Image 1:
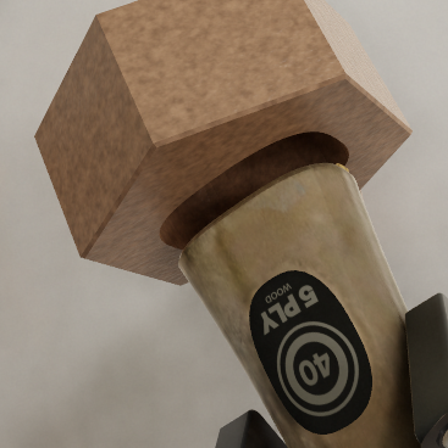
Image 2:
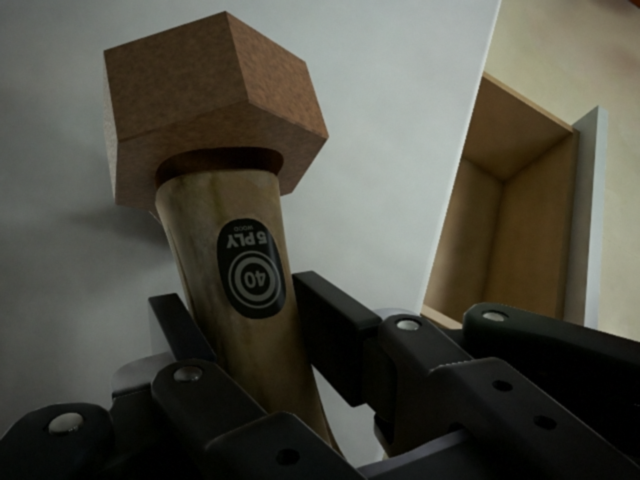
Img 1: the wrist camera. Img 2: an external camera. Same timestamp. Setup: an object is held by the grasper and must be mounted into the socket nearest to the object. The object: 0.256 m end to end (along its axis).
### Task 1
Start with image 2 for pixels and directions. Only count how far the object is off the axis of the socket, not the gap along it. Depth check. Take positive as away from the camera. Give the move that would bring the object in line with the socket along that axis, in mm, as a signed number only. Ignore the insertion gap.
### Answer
-2.5

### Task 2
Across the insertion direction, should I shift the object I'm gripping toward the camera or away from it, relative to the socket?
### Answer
I should shift it toward the camera.

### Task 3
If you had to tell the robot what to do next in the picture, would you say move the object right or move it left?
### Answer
I'd say move it right.

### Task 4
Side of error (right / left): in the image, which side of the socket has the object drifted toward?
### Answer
Left
